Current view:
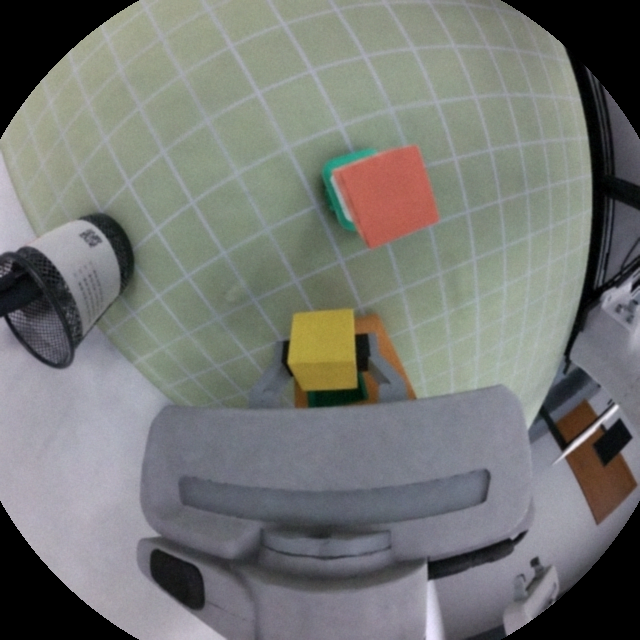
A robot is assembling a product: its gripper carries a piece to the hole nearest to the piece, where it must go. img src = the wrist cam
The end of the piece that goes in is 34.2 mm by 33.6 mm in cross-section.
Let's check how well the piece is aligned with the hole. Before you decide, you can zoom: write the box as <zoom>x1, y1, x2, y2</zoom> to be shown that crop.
<zoom>260, 310, 400, 450</zoom>
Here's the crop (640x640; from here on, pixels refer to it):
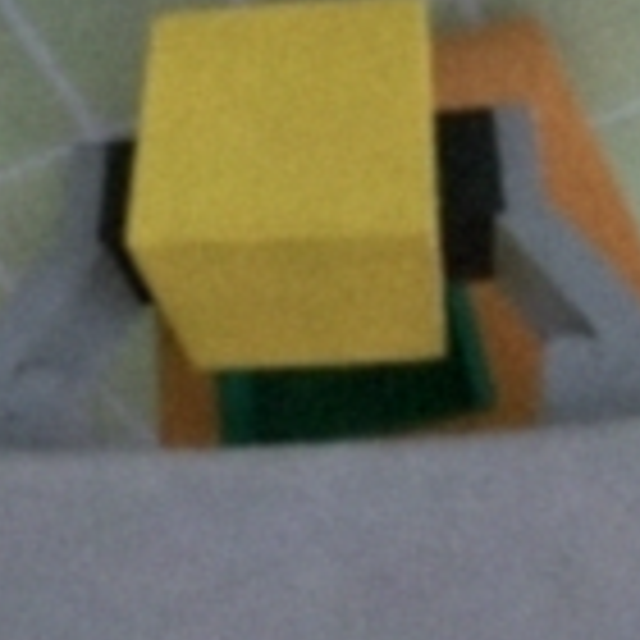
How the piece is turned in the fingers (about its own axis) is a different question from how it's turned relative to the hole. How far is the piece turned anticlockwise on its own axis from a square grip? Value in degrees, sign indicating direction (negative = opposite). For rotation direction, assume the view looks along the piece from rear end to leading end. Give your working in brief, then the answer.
Across its leading end, its midline runs from (199, 261) to (441, 249)
Square in the fingers, that would run from (199, 264) to (441, 246)
So it's rolled about 1° clockwise
Answer: -1
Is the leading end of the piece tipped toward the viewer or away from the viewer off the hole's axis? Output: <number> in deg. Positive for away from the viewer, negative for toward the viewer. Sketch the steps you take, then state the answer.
If it were straight, the piece would be seen about 45° from end-on
It's seen about 28° from end-on
Its rear end leans 45 - 28 = 17° toward the viewer, so its leading end points away from the viewer
Answer: +17
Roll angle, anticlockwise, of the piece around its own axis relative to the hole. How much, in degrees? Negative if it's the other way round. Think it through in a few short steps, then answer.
Across its leading end, its midline runs from (199, 261) to (441, 249)
Matched to the hole, that would run from (200, 279) to (438, 231)
So it's rolled about 10° clockwise
Answer: -10
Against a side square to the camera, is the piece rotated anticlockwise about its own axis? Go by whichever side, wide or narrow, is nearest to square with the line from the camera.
no
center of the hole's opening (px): (342, 336)
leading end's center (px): (319, 256)
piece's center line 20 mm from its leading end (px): (300, 182)
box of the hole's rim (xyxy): [216, 226, 488, 458]
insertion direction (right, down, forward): [0.21, 0.79, 0.57]
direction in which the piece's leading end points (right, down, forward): [0.15, 0.61, 0.78]
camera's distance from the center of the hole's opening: 17.5 cm
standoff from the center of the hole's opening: 17.9 mm
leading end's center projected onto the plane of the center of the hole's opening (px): (341, 336)
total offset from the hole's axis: 0.1 mm
